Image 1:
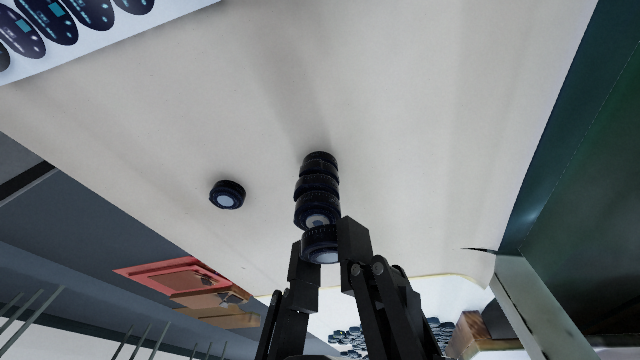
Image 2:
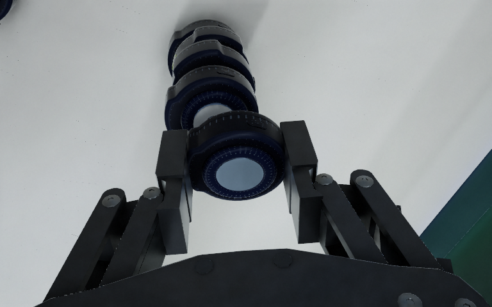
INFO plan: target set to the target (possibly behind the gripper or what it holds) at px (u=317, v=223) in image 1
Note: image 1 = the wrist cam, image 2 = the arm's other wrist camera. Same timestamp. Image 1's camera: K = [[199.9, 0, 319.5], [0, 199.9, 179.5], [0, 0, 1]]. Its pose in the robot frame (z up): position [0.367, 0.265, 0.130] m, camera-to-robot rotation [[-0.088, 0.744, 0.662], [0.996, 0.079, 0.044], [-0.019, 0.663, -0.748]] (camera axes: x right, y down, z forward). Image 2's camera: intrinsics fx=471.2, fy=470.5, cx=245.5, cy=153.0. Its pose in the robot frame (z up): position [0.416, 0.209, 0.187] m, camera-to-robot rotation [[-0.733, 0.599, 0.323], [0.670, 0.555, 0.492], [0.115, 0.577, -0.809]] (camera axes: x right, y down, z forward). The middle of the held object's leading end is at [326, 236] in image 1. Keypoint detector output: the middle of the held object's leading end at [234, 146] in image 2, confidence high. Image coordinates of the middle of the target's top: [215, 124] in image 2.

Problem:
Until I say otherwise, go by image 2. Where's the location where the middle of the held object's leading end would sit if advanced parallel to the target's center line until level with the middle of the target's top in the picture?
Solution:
[231, 129]
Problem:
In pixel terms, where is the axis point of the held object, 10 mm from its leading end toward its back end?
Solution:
[236, 170]
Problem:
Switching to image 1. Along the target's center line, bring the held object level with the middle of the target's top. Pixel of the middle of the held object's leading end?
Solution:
[326, 221]
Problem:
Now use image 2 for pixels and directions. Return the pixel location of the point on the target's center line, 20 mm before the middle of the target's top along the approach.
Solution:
[219, 161]
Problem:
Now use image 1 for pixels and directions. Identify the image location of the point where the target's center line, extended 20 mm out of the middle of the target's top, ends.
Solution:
[316, 255]
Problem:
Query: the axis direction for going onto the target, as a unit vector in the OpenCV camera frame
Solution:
[0.02, -0.66, 0.75]
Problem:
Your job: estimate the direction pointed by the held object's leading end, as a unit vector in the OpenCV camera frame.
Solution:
[-0.05, -0.76, 0.64]
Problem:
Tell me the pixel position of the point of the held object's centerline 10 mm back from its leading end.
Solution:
[328, 254]
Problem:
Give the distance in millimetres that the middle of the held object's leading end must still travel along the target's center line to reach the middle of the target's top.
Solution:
10 mm
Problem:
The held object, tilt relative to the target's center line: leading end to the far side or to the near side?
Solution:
near side
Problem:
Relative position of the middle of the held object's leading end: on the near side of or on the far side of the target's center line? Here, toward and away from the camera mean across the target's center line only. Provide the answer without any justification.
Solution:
near side
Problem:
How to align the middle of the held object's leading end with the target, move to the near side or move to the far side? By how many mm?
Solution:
far side, 2 mm
